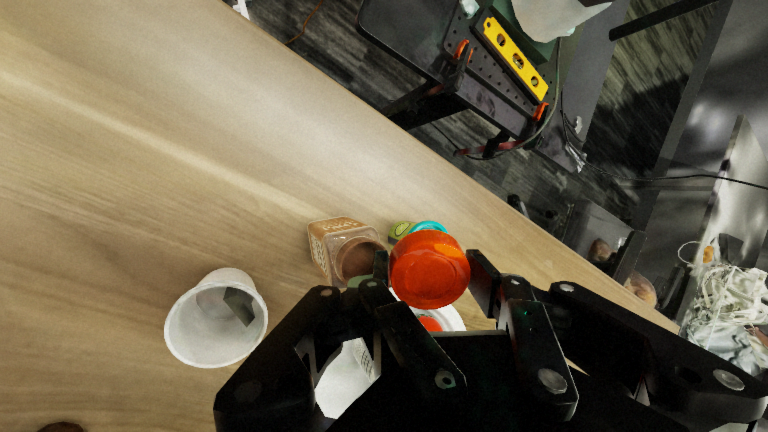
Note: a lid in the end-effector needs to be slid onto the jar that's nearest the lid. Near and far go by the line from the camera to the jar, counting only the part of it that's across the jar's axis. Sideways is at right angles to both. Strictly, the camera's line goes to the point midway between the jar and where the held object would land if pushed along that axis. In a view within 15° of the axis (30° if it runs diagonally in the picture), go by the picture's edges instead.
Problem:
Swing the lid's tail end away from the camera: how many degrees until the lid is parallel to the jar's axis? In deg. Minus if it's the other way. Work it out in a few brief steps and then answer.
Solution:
Leading end at (426, 263)
10 mm back along its center line: (429, 272)
If it were straight, that would be at (435, 268)
The difference has a component of 2.3 px toward the camera
At about 1.48 px/mm, that's 2.3 / 1.48 = 1.6 mm
Its tail end leans asin(1.6 / 10) = 9° that way, so its leading end points away from the camera
Answer: 9

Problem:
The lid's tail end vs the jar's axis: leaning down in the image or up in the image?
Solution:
Down

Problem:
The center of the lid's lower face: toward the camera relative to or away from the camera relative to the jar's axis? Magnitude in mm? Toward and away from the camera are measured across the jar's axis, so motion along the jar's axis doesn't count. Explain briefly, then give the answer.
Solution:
Leading end at (426, 263), jar at (365, 266)
Gap along the axis ≈ 41.6 mm
Pushed straight on, it lands at (394, 248)
Its miss has a component of 15.5 px away from the camera
Scale that way ≈ 1.26 px/mm
Offset = 15.5 / 1.26 = 12.3 mm
Answer: 12.3 mm away

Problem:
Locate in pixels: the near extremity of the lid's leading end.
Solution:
(397, 242)

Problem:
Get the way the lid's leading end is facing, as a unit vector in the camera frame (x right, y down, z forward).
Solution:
[-0.04, -0.38, 0.92]

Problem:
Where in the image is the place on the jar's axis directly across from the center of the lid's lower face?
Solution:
(392, 286)

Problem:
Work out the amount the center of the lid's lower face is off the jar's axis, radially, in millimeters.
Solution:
24.2
